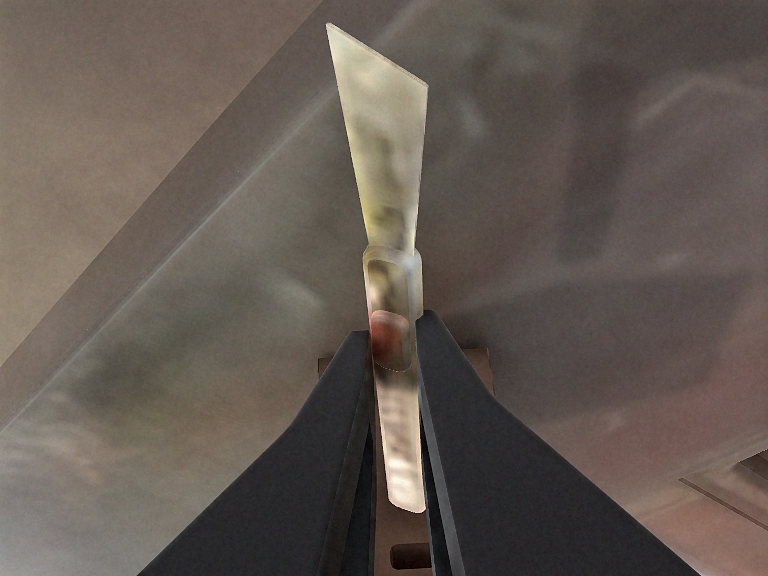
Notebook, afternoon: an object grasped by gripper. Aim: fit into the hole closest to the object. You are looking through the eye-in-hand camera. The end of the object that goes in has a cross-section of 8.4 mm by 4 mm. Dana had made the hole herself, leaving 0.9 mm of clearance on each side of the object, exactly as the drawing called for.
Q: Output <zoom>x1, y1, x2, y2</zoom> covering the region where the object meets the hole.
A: <zoom>350, 406, 520, 576</zoom>
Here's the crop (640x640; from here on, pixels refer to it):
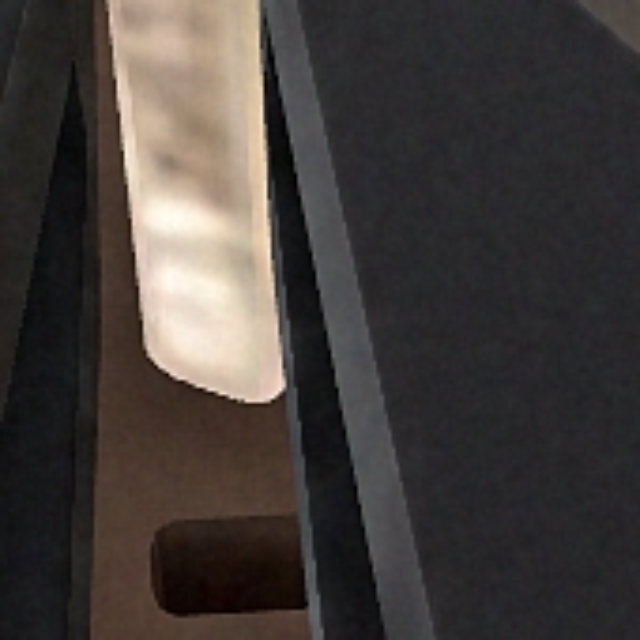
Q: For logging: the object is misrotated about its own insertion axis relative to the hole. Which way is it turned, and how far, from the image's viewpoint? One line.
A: clockwise 23.3 degrees
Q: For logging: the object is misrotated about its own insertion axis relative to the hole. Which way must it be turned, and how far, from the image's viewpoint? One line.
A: counterclockwise 23.3 degrees
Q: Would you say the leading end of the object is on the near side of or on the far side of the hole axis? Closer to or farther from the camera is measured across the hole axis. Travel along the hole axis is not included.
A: far side
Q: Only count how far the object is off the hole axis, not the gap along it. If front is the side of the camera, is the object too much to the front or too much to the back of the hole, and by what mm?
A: Too much to the back, 5.5 mm.
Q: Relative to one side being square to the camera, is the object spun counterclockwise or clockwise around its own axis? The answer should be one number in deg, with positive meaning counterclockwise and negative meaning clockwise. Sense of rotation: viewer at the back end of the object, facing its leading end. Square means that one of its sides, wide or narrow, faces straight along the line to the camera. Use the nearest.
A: -24.0
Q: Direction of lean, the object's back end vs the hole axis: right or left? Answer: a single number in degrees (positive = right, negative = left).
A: -0.1
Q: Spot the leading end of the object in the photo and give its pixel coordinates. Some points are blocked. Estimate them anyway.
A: (223, 368)
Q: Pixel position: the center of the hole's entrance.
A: (238, 564)
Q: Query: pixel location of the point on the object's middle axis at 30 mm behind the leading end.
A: (201, 71)
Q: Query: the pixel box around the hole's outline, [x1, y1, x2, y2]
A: [149, 513, 327, 616]
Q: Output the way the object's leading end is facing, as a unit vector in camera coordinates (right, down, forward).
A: [0.06, 0.67, 0.74]
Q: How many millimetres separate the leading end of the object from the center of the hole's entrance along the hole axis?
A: 13.1 mm
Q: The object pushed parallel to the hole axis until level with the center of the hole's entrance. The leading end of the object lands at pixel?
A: (230, 474)
